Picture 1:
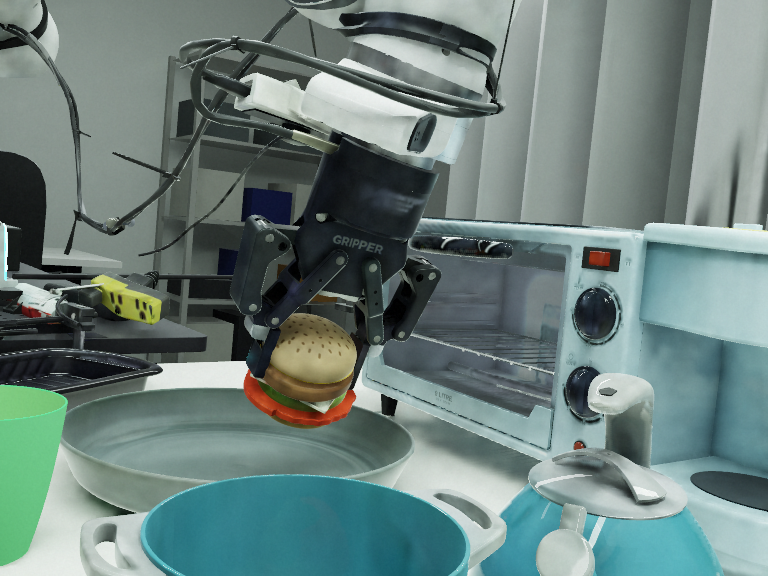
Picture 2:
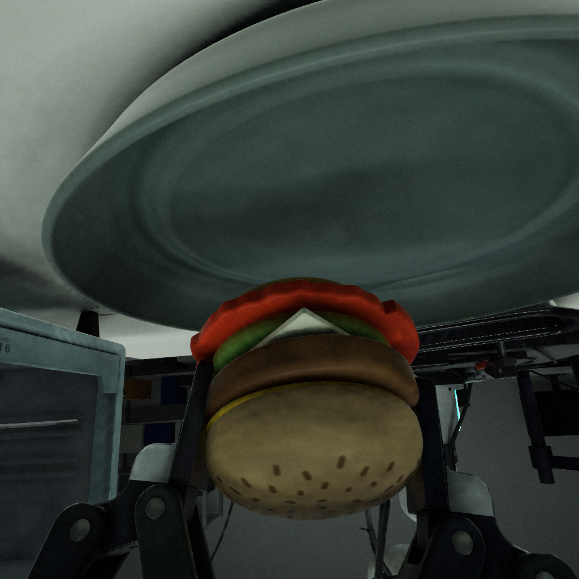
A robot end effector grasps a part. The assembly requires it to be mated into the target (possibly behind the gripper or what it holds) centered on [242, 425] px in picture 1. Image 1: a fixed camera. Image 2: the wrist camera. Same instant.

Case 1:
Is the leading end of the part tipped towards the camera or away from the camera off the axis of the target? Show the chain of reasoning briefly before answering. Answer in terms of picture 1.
If it were straight, the part would be seen about 77° from end-on
It's seen about 54° from end-on
Its rear end leans 77 - 54 = 23° towards the camera, so its leading end points away from the camera
Final answer: away
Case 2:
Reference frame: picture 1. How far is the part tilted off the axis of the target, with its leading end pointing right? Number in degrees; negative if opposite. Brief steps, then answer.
Leading end at [296, 403]
50 mm back along its center line: [312, 346]
If it were straight, that would be at [302, 334]
The difference has a component of 10.5 px right
At about 1.43 px/mm, that's 10.5 / 1.43 = 7.3 mm
Its rear end leans asin(7.3 / 50) = 8° that way, so its leading end points left
Final answer: -8
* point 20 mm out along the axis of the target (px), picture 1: [244, 398]
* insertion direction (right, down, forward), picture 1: [-0.09, 0.99, 0.07]
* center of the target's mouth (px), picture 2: [365, 287]
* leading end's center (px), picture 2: [297, 326]
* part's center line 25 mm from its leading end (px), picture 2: [301, 383]
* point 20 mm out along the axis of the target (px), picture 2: [370, 330]
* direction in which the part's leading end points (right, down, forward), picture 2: [-0.05, -0.74, 0.67]
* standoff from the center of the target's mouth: 19.8 mm
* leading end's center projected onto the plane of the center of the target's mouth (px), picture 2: [294, 279]
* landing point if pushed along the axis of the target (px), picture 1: [293, 430]
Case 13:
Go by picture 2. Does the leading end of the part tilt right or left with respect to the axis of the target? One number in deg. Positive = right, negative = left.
-3
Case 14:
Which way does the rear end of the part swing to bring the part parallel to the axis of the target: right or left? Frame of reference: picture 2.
left
